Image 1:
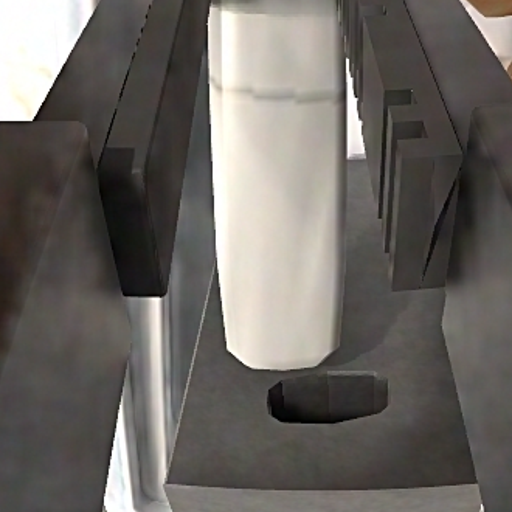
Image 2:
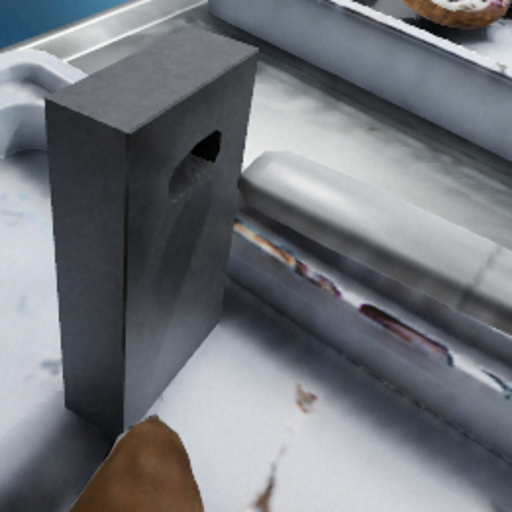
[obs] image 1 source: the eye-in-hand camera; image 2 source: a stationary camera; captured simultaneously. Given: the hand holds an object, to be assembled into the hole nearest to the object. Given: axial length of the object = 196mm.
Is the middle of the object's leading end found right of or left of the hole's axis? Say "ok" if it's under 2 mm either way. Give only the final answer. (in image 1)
Left

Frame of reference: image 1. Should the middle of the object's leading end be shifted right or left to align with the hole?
Right

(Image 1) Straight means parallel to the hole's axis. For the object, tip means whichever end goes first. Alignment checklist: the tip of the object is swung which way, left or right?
left

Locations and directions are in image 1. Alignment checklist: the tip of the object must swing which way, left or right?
right

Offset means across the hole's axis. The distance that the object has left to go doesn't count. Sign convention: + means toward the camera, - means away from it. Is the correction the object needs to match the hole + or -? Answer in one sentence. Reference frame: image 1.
The correction is +.

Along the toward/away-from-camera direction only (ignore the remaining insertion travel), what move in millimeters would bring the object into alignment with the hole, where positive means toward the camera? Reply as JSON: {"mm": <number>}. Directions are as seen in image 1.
{"mm": 1}

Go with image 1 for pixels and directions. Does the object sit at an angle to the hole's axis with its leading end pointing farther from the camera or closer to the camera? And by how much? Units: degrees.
1 deg closer

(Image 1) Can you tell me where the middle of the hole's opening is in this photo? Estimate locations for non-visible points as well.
[329, 396]

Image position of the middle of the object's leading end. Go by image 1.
[283, 361]

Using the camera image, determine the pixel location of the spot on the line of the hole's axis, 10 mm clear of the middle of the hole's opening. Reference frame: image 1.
[327, 364]

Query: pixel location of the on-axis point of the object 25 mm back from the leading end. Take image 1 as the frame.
[282, 260]

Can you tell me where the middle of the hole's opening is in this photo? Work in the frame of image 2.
[196, 165]

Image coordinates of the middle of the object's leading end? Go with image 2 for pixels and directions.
[249, 167]

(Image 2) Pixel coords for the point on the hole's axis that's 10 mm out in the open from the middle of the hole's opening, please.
[231, 180]

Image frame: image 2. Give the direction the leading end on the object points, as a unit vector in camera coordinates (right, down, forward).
[-0.83, -0.40, 0.39]

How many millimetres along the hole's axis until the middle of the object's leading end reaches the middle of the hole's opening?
11 mm

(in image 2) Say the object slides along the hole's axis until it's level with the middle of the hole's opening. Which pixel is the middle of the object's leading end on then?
[212, 152]

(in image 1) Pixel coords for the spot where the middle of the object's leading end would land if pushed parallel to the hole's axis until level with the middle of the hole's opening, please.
[287, 396]
